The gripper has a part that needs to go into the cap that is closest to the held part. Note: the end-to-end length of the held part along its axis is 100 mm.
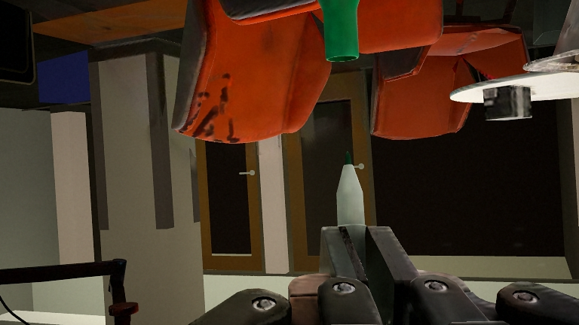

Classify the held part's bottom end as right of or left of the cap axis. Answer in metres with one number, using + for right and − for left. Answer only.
+0.0001
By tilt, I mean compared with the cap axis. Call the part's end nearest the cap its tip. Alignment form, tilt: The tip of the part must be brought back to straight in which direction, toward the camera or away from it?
The tip must be brought back 15° toward the camera.
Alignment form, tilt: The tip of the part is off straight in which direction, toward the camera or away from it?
The tip is off straight by 15° away from the camera.
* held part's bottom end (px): (347,150)
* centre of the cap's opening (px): (342,58)
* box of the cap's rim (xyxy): [327, 55, 356, 61]
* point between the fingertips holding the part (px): (353,256)
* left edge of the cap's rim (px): (327,59)
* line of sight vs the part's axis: 75°
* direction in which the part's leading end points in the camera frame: [-0.02, -0.97, 0.25]
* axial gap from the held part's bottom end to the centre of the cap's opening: 0.0297 m
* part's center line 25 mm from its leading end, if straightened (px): (351,227)
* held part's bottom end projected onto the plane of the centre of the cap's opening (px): (342,58)
